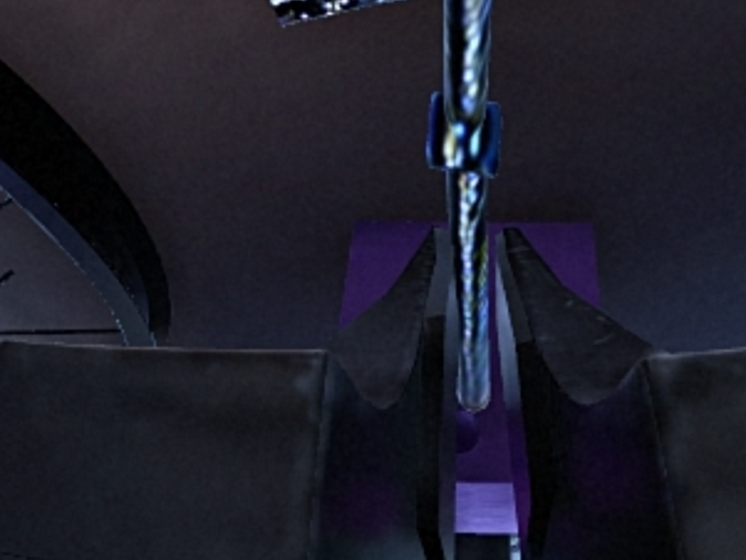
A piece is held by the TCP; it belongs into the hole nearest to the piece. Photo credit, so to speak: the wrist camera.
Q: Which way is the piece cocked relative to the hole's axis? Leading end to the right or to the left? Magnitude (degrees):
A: Left, 1°

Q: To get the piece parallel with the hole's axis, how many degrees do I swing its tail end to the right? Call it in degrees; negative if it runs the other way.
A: -1

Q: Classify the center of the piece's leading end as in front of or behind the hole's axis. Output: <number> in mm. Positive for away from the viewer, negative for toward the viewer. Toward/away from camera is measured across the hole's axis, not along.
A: 6

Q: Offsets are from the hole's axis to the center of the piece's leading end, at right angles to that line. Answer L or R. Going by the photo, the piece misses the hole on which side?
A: R

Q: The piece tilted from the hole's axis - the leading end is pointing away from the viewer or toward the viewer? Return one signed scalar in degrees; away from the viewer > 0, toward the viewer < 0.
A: -1
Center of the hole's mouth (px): (458, 431)
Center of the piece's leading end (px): (473, 395)
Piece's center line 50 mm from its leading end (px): (476, 287)
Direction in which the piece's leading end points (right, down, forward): [-0.02, 0.72, 0.69]
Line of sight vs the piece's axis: 25°
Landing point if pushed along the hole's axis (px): (474, 411)
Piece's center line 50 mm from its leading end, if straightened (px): (470, 289)
